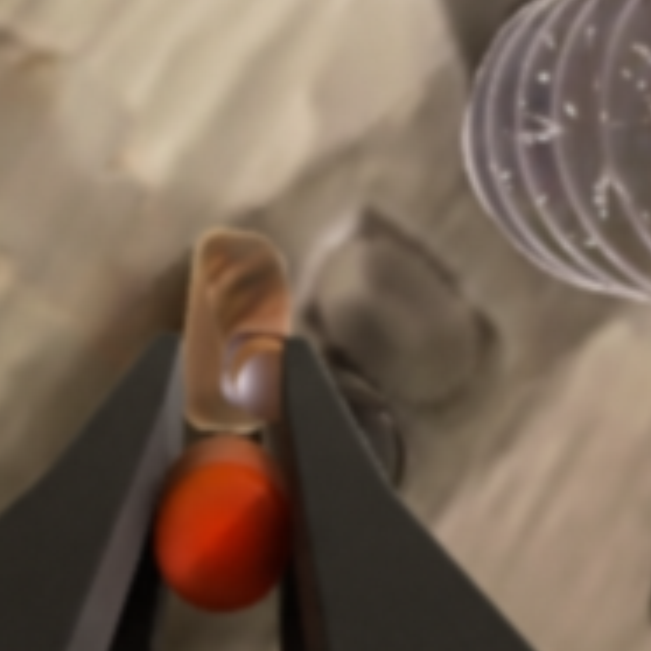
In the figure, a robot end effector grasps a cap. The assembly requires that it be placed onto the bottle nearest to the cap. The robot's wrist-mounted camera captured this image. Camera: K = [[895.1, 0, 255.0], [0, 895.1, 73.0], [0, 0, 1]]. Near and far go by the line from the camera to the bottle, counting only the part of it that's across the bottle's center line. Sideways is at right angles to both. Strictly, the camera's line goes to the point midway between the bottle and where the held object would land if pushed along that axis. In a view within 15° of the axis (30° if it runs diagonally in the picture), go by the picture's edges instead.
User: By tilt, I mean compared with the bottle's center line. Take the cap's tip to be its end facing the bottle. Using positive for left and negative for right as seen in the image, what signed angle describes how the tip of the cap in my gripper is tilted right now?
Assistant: -4°
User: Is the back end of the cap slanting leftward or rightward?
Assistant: It slants leftward.
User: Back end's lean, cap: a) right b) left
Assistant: b
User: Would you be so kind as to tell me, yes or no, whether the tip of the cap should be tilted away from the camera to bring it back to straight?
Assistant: No
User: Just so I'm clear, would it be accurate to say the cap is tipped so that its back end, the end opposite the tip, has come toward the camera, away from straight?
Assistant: Yes
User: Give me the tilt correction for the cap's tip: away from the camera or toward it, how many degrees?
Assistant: Toward the camera, 8°
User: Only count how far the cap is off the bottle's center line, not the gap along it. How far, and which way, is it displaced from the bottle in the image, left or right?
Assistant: 10.4 mm left
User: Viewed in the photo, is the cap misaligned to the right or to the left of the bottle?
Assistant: Left
